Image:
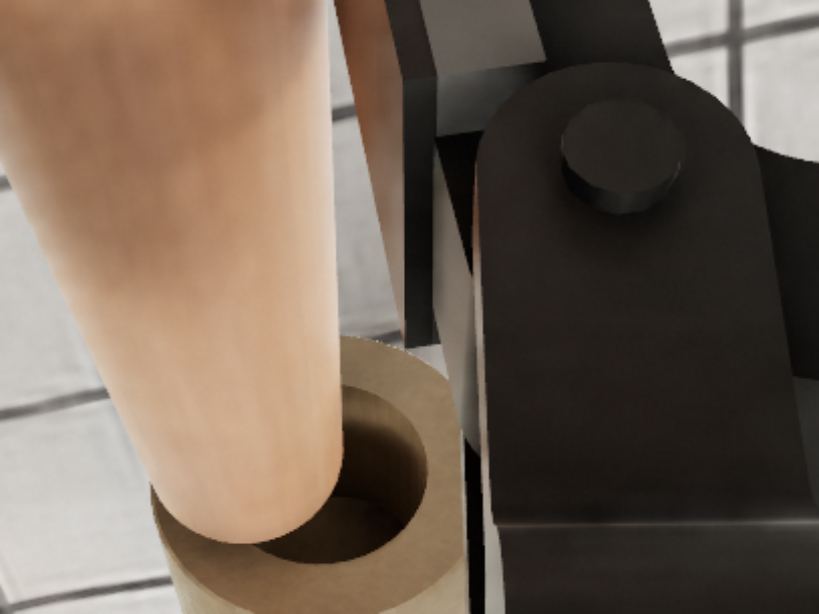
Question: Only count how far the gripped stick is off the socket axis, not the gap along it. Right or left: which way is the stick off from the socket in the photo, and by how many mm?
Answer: Left, 9.9 mm

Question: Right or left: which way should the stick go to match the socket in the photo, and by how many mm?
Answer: Right, 9.9 mm

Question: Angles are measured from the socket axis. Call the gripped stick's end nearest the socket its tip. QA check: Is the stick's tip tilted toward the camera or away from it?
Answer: The tip is tilted 15° away from the camera.

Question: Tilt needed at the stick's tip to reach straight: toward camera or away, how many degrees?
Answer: Toward, 15°
